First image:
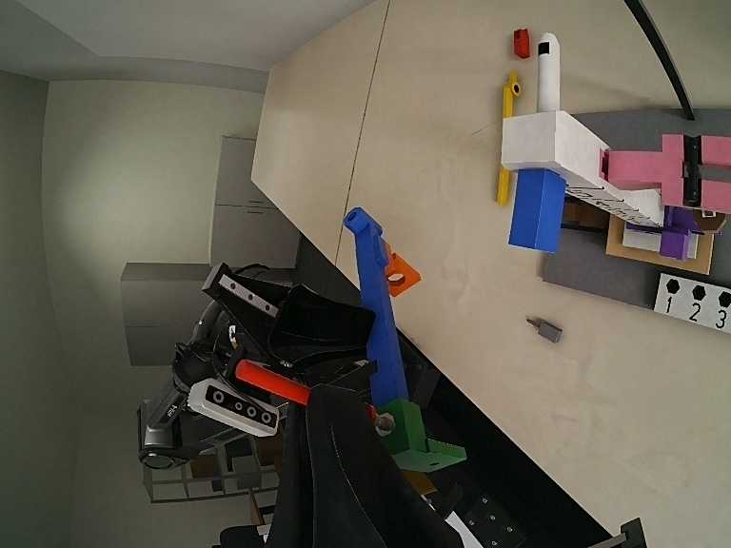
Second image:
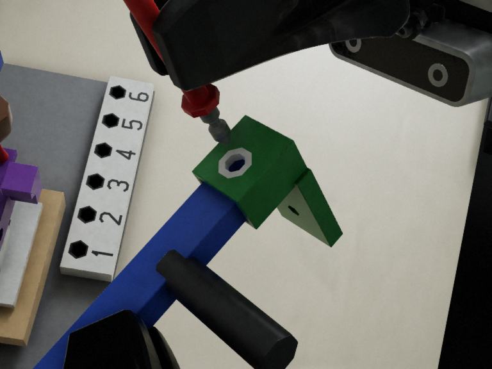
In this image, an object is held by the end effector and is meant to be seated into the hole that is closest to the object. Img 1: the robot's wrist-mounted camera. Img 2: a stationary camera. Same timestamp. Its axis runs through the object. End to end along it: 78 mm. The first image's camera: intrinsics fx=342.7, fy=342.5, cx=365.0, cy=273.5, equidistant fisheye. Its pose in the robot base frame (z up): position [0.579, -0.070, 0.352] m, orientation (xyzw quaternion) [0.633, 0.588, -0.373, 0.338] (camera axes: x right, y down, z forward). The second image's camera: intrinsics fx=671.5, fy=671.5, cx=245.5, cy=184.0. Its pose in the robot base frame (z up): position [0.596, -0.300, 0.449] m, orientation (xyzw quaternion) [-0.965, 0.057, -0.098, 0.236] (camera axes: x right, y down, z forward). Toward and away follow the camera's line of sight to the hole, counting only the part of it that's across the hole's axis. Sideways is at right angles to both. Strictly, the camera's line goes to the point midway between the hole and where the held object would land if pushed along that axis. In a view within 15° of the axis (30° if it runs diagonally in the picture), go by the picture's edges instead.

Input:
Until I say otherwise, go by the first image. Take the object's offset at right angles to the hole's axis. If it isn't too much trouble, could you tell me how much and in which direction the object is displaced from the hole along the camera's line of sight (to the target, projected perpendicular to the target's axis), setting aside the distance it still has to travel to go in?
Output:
7 mm toward the camera

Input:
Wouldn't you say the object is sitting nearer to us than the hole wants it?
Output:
Yes

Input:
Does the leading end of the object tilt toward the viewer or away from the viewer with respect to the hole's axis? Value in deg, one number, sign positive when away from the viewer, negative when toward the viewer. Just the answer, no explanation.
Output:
-1
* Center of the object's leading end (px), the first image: (392, 426)
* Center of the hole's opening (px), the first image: (384, 424)
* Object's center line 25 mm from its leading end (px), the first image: (355, 413)
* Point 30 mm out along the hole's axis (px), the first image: (339, 409)
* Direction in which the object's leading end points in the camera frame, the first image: [0.65, 0.50, 0.57]
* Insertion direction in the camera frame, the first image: [0.65, 0.50, 0.58]
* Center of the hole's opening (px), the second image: (235, 162)
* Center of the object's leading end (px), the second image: (226, 141)
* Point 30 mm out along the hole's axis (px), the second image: (194, 99)
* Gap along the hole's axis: 3 mm
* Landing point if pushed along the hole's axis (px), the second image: (230, 146)
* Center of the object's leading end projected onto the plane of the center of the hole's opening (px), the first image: (396, 427)

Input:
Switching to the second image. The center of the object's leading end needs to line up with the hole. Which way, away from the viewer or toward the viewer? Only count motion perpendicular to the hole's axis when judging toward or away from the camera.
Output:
Toward

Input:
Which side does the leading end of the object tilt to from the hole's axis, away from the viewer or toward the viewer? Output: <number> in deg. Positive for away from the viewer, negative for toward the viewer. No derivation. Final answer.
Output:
1
